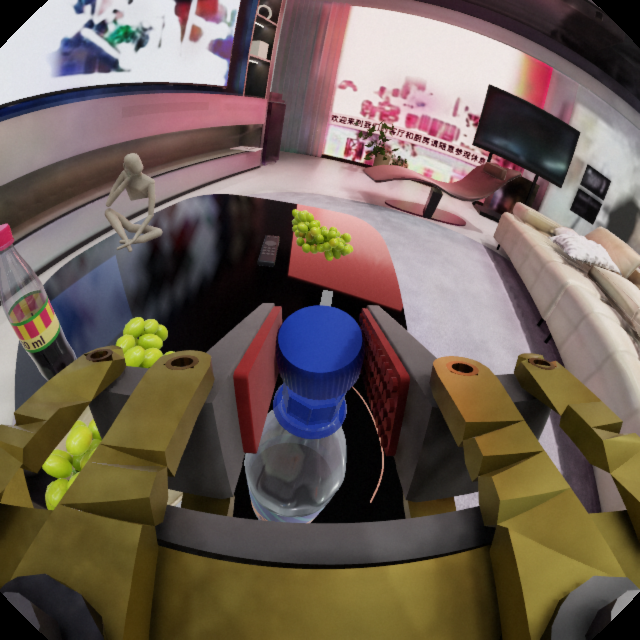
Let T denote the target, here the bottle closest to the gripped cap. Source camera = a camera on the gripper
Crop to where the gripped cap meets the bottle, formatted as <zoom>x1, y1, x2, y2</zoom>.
<zoom>270, 320, 390, 440</zoom>
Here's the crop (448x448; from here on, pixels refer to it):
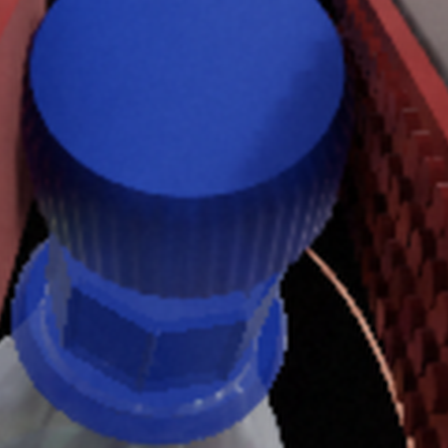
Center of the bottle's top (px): (172, 234)
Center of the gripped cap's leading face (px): (185, 158)
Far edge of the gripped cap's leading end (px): (212, 39)
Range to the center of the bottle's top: 11.2 cm
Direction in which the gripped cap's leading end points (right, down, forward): [-0.01, 0.65, 0.76]
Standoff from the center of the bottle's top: 10 mm
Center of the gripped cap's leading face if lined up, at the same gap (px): (187, 172)
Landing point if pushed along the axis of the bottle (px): (170, 220)
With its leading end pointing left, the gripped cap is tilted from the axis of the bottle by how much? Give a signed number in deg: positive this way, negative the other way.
-6.6
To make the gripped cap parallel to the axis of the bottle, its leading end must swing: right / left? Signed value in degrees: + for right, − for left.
-6.6
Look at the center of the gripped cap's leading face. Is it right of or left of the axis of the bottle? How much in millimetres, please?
1 mm left
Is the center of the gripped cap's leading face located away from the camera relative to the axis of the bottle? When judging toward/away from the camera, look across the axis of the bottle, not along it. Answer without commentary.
Yes
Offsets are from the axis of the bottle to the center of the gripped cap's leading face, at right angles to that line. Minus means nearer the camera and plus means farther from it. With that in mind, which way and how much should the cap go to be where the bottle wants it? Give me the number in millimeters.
-2 mm
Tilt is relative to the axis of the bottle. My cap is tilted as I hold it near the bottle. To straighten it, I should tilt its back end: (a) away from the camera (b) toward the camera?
a
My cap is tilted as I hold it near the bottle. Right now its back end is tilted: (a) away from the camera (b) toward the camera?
b
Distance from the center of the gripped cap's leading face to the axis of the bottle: 2 mm
